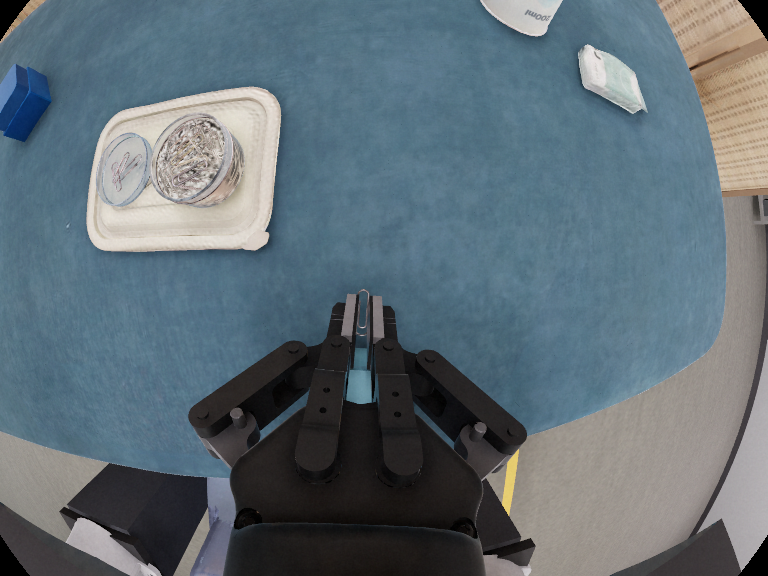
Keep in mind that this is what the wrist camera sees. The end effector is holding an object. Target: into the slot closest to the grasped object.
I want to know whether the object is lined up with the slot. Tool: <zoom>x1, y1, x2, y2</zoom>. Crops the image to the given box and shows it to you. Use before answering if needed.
<zoom>310, 270, 420, 380</zoom>
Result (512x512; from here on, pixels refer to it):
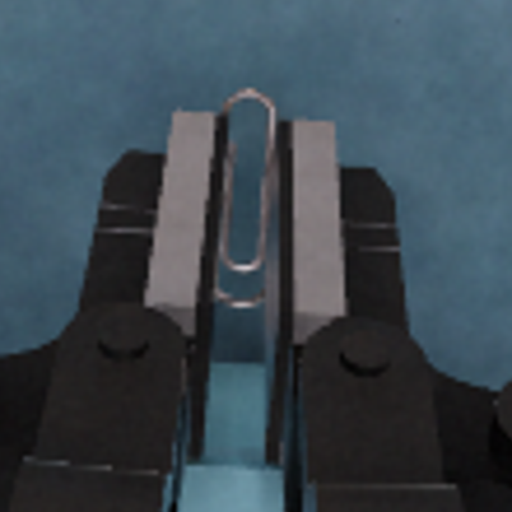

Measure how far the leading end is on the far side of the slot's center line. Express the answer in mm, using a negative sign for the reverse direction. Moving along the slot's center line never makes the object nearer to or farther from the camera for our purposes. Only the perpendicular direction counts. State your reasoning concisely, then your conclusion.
Leading end at (239, 307), slot at (230, 452)
Gap along the axis ≈ 18.0 mm
Pushed straight in, it lands at (230, 440)
Its miss has a component of 11.8 px further from the camera
Scale that way ≈ 2.63 px/mm
Offset = 11.8 / 2.63 = 4.5 mm
Final answer: 4.5

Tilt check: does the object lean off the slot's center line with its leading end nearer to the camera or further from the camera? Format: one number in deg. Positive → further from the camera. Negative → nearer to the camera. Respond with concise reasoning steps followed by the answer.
If it were straight, the object would be seen about 76° from end-on
It's seen about 69° from end-on
Its back end leans 76 - 69 = 7° nearer to the camera, so its leading end points further from the camera
Final answer: 7
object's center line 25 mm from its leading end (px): (252, 115)
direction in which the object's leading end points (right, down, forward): [-0.08, 0.98, 0.20]
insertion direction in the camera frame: [-0.08, 0.99, 0.09]
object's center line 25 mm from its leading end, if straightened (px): (253, 112)
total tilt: 6 degrees
